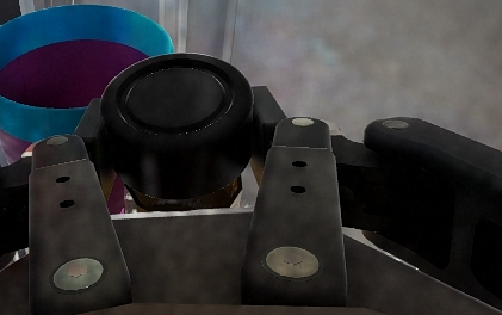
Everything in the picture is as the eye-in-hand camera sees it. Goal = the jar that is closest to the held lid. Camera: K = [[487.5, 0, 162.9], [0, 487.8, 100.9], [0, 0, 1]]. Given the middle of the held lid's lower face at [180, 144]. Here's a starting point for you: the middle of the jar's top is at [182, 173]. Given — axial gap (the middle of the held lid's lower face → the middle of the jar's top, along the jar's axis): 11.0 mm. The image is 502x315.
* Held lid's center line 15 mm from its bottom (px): [176, 106]
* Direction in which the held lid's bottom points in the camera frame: [0.11, 0.77, 0.63]
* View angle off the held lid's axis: 45°
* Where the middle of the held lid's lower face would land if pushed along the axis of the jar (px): [179, 169]
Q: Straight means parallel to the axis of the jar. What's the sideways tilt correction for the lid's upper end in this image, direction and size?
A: Right, 7°
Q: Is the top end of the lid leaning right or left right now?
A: Left
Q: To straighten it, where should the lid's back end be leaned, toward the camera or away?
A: It should be leaned away from the camera.
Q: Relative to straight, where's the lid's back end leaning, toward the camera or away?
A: It's leaning toward the camera.
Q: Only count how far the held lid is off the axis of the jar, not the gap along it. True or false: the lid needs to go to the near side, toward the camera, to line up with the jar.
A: True
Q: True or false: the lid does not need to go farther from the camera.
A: True
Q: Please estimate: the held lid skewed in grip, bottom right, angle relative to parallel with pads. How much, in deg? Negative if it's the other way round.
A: 2
